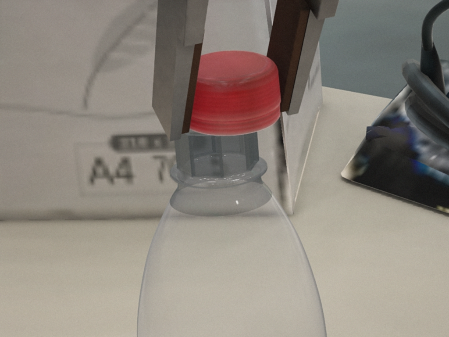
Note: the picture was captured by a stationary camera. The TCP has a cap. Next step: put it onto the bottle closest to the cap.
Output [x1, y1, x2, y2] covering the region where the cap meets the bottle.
[150, 10, 330, 190]
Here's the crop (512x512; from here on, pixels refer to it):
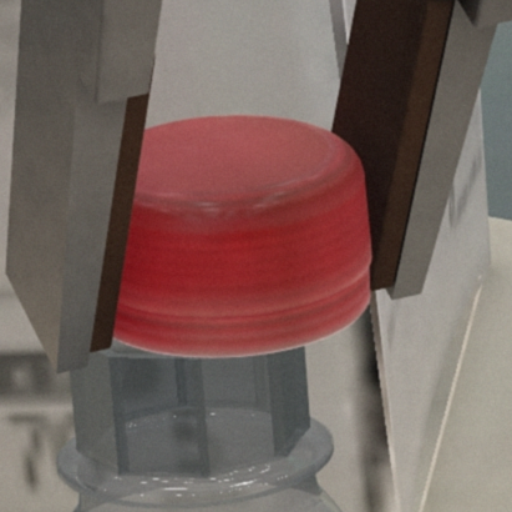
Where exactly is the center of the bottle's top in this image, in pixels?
(184, 322)
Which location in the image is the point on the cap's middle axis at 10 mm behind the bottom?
(226, 222)
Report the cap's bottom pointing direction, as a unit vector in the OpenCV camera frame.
[0.06, 0.92, 0.40]
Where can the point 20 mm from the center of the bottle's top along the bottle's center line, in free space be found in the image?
(170, 154)
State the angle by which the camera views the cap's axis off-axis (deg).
68.2
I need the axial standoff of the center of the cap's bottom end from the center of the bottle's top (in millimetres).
2.9
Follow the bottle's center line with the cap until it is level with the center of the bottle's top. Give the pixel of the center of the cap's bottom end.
(232, 329)
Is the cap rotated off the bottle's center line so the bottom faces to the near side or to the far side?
Far side
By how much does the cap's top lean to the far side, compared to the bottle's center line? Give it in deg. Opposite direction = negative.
-3.9
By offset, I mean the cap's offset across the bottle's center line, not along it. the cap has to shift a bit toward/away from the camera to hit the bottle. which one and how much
away, 3.8 mm
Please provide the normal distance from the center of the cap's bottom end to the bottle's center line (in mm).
6.6
